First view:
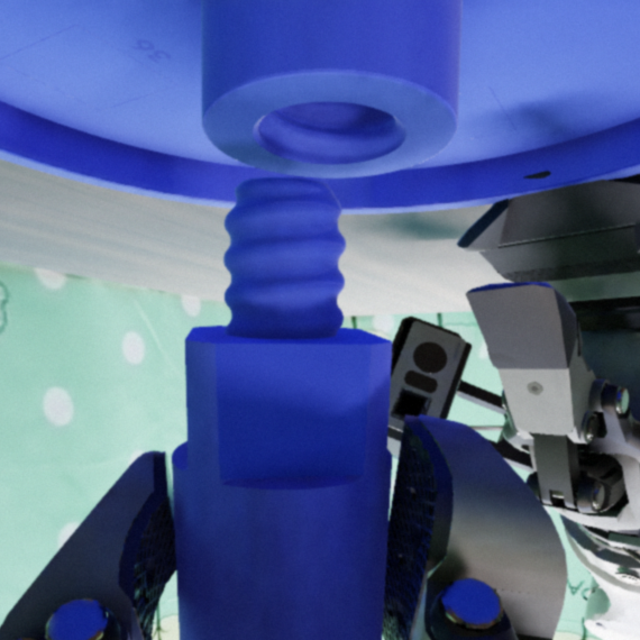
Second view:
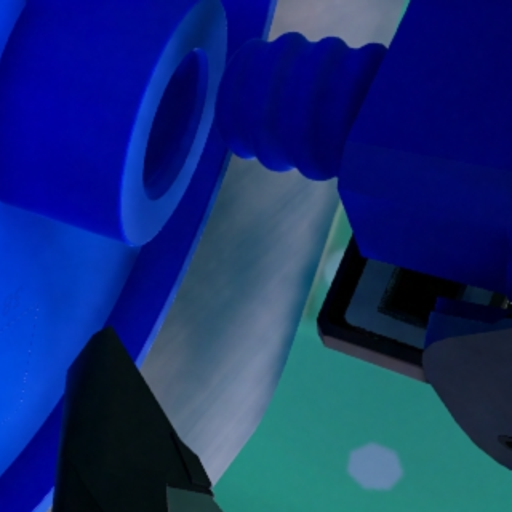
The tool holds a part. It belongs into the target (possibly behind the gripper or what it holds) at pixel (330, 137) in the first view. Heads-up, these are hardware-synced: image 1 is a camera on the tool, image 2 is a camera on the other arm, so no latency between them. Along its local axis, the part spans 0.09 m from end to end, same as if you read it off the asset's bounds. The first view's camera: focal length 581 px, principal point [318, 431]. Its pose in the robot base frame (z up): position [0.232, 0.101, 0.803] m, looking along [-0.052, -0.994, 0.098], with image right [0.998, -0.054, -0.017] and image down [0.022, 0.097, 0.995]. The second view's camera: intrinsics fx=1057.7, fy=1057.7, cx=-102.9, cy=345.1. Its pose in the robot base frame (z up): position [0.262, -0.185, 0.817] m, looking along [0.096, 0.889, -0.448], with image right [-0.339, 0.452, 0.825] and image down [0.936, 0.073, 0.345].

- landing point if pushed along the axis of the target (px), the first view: [285, 139]
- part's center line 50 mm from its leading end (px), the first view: [282, 454]
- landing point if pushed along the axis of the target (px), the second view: [191, 80]
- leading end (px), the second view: [235, 91]
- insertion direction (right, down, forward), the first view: [0.02, -1.00, -0.10]
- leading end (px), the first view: [285, 185]
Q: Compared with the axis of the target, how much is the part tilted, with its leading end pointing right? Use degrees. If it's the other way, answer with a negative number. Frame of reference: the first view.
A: 0
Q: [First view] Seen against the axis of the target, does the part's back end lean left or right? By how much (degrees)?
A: 0°
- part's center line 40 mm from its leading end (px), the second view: [493, 139]
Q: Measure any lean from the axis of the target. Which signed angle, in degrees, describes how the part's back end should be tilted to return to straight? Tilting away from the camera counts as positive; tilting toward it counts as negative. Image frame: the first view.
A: -9°
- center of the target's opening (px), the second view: [175, 126]
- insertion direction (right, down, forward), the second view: [-0.83, -0.34, 0.45]
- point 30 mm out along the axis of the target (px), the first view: [327, 312]
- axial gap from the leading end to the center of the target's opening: 7.7 mm
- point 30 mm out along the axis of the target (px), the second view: [353, 174]
